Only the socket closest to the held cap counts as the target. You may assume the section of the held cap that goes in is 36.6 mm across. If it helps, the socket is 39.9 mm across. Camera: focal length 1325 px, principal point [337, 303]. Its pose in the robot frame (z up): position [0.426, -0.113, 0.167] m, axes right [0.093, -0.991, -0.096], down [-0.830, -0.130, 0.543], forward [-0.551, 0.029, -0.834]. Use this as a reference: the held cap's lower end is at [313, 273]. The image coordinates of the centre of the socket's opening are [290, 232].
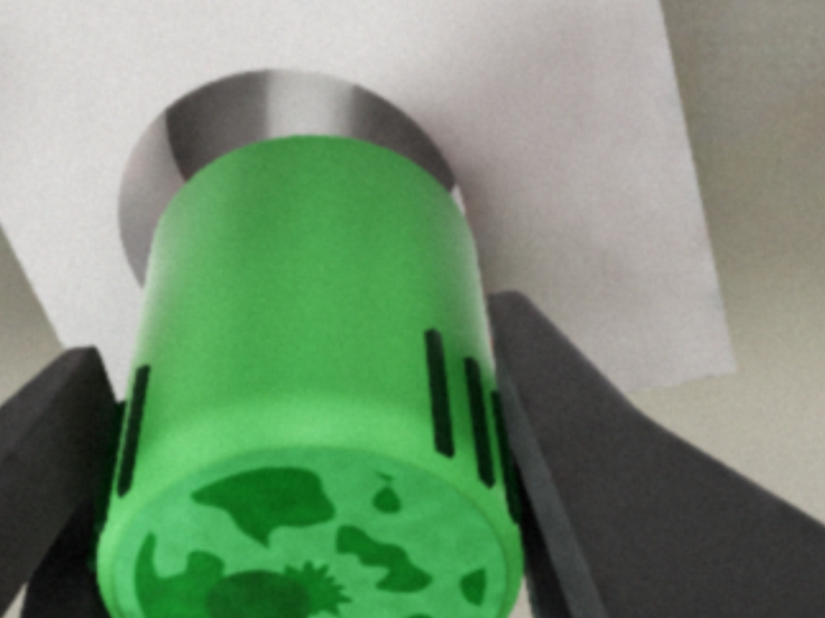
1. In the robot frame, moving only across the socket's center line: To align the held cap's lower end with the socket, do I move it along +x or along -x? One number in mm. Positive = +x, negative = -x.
2.4
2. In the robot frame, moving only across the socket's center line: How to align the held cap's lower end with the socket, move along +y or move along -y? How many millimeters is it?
+y, 3.4 mm
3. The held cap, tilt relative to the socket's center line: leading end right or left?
left
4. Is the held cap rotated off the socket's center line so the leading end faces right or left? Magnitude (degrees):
left, 7°
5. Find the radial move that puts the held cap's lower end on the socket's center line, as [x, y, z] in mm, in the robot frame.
[2.4, 3.4, 0.0]
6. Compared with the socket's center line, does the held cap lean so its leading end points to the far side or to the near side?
near side
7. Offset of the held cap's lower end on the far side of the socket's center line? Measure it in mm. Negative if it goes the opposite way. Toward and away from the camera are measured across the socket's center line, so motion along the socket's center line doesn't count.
2.0
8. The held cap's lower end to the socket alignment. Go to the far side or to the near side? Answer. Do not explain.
near side
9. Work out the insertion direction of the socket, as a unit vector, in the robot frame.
[0.00, 0.00, -1.00]
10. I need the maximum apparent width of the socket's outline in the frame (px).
350 px
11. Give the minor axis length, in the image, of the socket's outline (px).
300 px
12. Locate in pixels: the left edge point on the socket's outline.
[118, 192]
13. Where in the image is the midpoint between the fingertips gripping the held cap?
[301, 371]
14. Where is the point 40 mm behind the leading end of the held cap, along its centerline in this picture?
[310, 543]
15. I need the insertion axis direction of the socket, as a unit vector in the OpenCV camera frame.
[0.10, -0.54, 0.83]
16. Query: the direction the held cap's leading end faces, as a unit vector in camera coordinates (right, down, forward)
[-0.01, -0.62, 0.79]
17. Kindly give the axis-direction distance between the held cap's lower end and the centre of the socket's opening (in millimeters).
4.2 mm
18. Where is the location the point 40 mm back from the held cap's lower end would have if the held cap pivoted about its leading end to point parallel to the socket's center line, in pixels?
[262, 513]
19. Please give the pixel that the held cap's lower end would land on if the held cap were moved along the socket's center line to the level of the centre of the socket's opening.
[317, 254]
